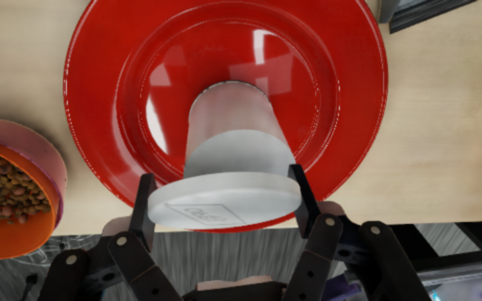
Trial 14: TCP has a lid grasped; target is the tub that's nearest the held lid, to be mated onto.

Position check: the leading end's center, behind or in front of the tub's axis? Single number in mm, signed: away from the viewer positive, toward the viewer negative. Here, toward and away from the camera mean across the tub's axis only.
-12
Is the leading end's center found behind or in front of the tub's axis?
in front
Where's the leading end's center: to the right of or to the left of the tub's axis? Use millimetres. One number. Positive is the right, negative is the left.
-10
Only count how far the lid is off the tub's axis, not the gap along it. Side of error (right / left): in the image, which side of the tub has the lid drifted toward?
Left
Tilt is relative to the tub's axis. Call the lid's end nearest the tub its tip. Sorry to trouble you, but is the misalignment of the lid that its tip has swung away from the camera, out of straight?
No
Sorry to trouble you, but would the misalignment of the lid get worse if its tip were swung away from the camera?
No
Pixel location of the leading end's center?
(225, 198)
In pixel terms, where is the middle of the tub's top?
(240, 179)
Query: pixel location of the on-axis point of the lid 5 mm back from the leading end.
(226, 207)
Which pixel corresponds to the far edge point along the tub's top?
(245, 218)
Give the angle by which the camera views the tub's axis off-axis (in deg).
39
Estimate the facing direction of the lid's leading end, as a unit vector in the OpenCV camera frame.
[-0.10, -0.90, 0.42]
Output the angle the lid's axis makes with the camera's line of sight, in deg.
74
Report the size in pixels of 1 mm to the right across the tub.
1.5
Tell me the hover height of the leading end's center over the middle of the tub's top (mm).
29
